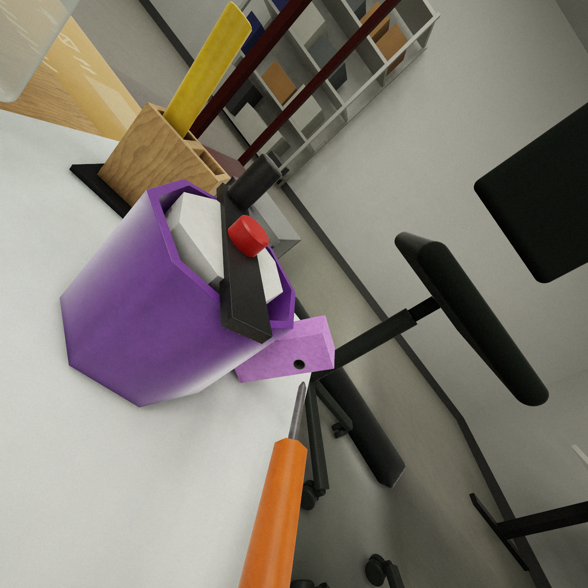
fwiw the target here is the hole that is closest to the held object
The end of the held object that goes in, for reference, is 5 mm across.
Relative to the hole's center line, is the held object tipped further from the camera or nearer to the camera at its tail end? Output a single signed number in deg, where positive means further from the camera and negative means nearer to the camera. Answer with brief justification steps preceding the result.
If it were straight, the held object would be seen about 40° from end-on
It's seen about 44° from end-on
Its tail end leans 44 - 40 = 4° further from the camera, so its leading end points nearer to the camera
=> 4
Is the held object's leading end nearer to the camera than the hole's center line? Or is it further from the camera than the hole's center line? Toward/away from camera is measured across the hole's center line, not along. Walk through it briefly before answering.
Leading end at (303, 382), hole at (299, 364)
Gap along the axis ≈ 10.6 mm
Pushed straight in, it lands at (305, 371)
Its miss has a component of 5.5 px further from the camera
Scale that way ≈ 1.22 px/mm
Offset = 5.5 / 1.22 = 4.5 mm
=> Further
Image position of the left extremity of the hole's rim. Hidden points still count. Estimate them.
(293, 363)
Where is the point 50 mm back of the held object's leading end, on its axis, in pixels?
(289, 458)
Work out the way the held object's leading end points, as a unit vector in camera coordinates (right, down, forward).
[0.17, -0.42, 0.89]
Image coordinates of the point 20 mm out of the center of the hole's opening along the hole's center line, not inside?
(294, 384)
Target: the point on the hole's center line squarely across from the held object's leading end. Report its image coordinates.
(296, 374)
